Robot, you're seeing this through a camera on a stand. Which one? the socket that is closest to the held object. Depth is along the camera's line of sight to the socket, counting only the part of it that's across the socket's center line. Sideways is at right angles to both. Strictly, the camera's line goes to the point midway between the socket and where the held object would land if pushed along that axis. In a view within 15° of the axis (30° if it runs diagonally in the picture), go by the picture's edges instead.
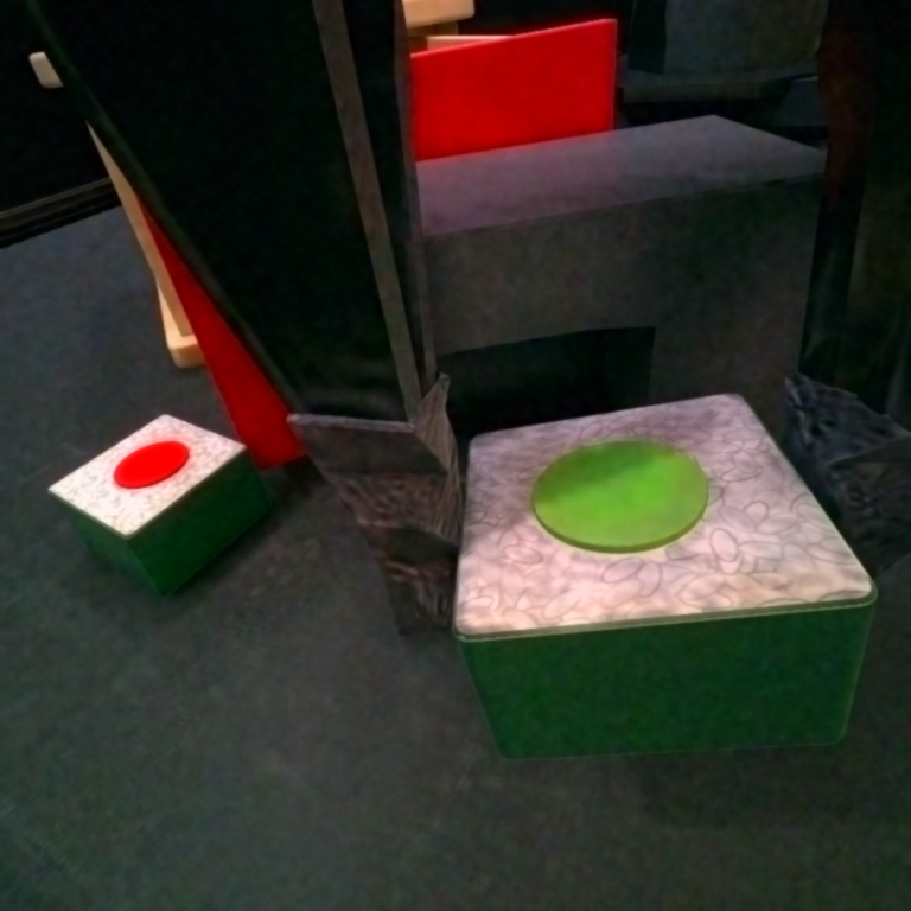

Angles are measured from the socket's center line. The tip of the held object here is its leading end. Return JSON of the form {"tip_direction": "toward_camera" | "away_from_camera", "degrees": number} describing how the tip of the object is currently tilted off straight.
{"tip_direction": "away_from_camera", "degrees": 7.9}
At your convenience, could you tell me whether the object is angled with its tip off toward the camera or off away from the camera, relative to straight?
Away
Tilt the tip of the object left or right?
Left
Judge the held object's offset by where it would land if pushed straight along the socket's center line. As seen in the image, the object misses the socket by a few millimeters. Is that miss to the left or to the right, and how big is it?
To the right, 6.9 mm
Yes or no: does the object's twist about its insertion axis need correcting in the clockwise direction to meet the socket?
Yes
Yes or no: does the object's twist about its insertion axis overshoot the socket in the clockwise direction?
No
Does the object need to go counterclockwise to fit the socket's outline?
No
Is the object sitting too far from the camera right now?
Yes
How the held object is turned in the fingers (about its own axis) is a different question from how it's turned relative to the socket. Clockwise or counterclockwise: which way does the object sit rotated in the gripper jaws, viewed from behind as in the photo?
Counterclockwise
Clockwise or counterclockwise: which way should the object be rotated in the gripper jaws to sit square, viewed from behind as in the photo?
Clockwise
